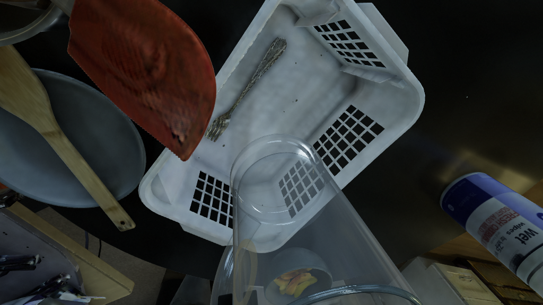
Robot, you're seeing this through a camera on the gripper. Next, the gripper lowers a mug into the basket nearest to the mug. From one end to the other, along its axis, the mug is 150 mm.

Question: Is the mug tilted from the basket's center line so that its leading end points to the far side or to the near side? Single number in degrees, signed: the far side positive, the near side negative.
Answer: +4

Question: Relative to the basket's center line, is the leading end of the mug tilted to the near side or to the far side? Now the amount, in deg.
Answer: Far side, 4°

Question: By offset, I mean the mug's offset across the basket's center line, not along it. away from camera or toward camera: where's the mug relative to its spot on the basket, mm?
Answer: away from camera, 12.6 mm

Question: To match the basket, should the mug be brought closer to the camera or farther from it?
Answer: Closer

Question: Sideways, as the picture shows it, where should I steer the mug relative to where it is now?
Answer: Further right

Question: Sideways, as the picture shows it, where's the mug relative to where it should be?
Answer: Too far left
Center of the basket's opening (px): [281, 153]
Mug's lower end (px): [276, 175]
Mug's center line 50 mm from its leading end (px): [286, 207]
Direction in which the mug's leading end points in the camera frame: [-0.15, -0.43, 0.89]
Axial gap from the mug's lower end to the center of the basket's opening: 18.4 mm
